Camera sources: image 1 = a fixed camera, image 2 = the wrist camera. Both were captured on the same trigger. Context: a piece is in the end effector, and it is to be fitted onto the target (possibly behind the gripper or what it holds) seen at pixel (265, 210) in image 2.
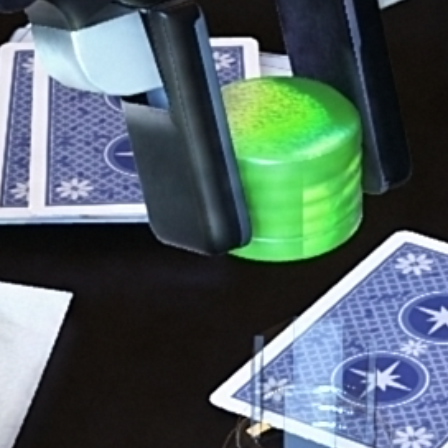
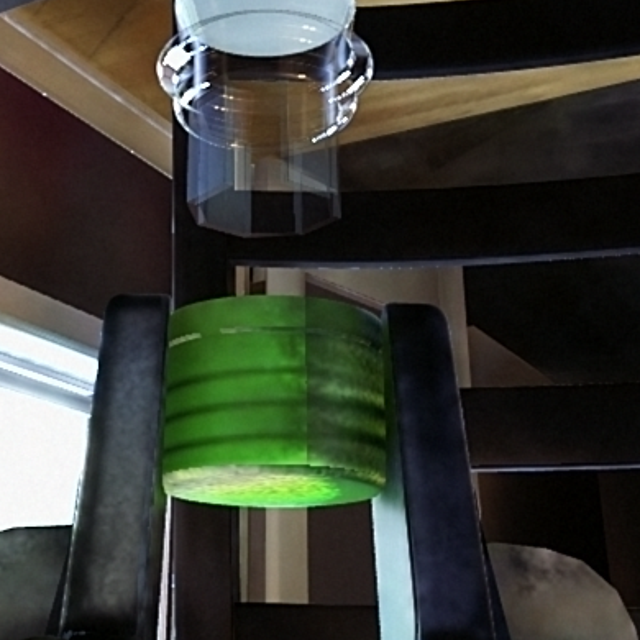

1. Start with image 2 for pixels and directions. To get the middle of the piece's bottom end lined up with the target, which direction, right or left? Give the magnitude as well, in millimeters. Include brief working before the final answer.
Leading end at [270, 329], target at [265, 210]
Gap along the axis ≈ 19.0 mm
Pushed straight on, it lands at [269, 175]
Its miss has a component of 4.6 px right
Scale that way ≈ 8.03 px/mm
Offset = 4.6 / 8.03 = 0.6 mm
Answer: Left, 0.6 mm
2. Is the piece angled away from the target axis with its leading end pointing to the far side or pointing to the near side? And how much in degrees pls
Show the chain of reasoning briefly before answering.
If it were straight, the piece would be seen about 74° from end-on
It's seen about 74° from end-on
Its tail end leans 74 - 74 = 0°
Answer: 0°
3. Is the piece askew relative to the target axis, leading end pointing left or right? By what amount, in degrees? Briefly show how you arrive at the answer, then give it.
Leading end at [270, 329]
10 mm back along its center line: [271, 419]
If it were straight, that would be at [271, 419]
The difference has a component of 0.2 px right
At about 9.2 px/mm, that's 0.2 / 9.2 = 0.0 mm
Its tail end leans asin(0.0 / 10) = 0° that way
Answer: 0°
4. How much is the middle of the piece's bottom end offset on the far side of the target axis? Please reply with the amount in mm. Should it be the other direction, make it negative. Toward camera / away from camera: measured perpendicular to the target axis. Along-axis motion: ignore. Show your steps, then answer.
Image 2: leading end at [270, 329], target at [265, 210]
Image 1: leading end at [277, 215], target at [314, 353]
Let g be the gap along the axis, d the offset away from image 2's camera, and s the offset to the right in image 2
s ≈ 0.6 mm
In image 2 it looks 13.4 mm out along the axis: 0.93 g + 0.37 d = 13.4
In image 1 it looks 21.0 mm out along the axis: 0.81 g - 0.48 d + 0.33 s = 21.0
Solving: g = 18.9 mm, d = -11.4 mm
Answer: -11.4
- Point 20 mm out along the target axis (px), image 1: [315, 245]
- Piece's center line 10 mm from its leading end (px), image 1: [276, 159]
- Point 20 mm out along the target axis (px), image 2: [265, 363]
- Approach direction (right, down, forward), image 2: [0.02, -0.91, 0.42]
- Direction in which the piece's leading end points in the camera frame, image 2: [0.02, -0.90, 0.43]
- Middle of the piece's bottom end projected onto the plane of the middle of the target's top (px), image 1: [277, 317]
